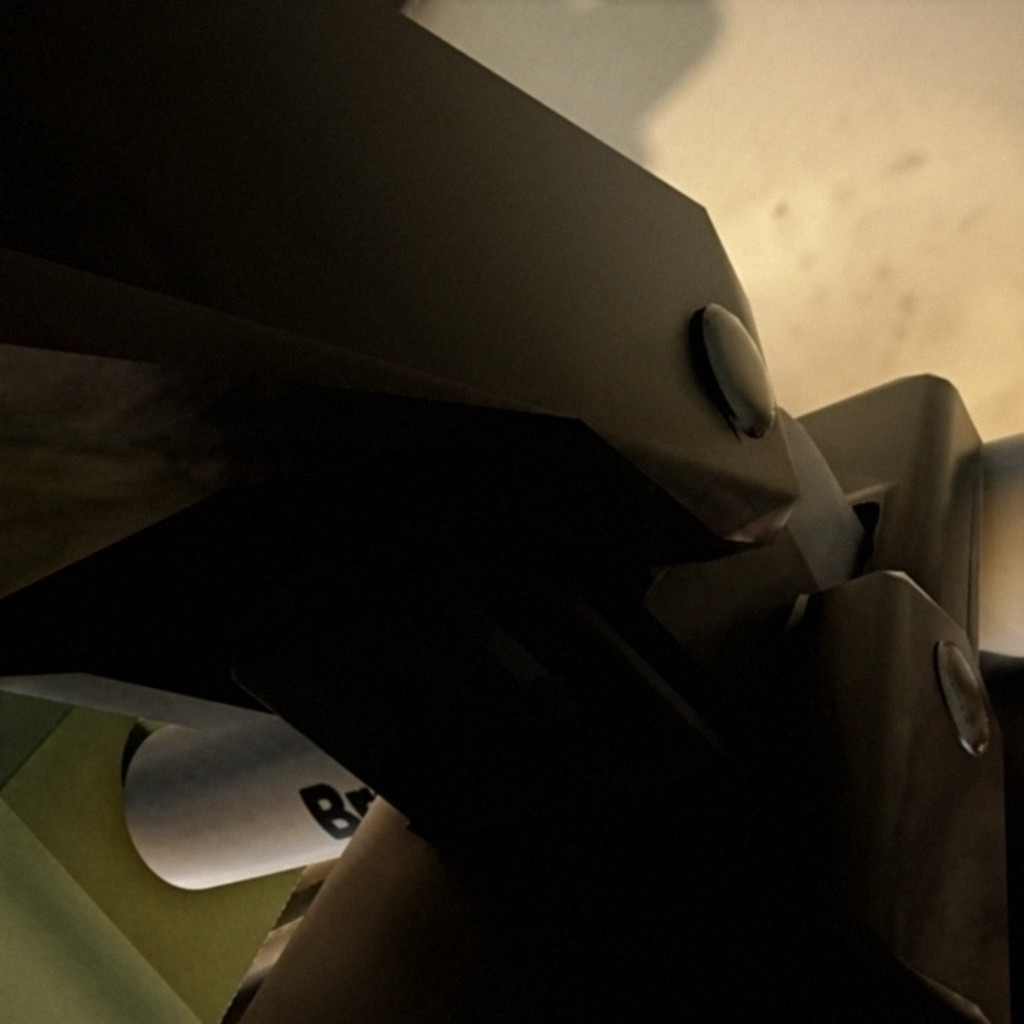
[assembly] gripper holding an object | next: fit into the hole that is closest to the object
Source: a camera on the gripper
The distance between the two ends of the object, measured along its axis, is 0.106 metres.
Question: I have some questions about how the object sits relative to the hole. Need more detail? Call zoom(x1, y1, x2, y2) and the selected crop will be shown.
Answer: zoom(0, 544, 480, 1024)
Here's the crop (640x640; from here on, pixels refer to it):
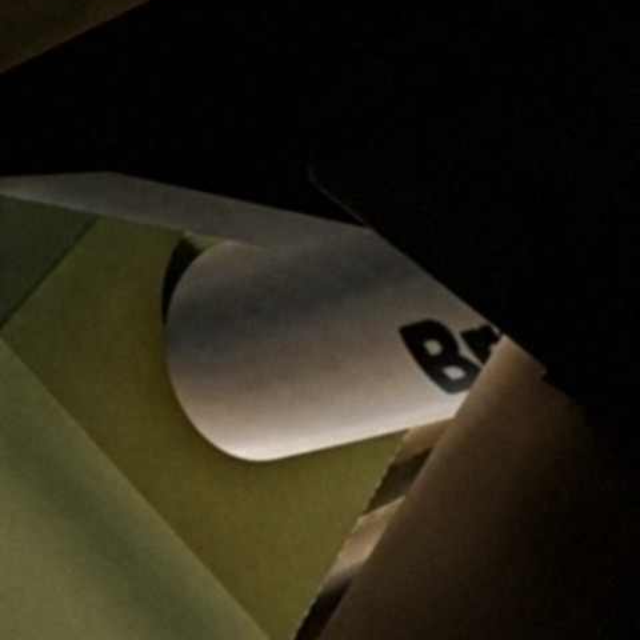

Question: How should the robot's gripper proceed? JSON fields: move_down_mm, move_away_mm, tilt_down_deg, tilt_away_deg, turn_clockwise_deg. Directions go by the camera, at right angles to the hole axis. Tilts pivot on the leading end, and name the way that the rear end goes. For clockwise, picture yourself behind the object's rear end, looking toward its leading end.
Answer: {"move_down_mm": -2.8, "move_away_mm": 8.1, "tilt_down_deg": 0, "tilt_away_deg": 1, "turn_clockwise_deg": 0}

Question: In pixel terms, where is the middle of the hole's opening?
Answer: [250, 314]

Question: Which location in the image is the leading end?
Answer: [255, 347]

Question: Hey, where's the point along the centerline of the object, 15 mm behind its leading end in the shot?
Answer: [386, 307]

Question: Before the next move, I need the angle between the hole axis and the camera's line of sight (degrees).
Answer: 43 deg

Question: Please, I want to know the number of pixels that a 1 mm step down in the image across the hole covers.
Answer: 11.4

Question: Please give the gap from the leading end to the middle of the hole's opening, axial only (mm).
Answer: 8.3 mm

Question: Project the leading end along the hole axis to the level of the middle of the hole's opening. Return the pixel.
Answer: [187, 367]
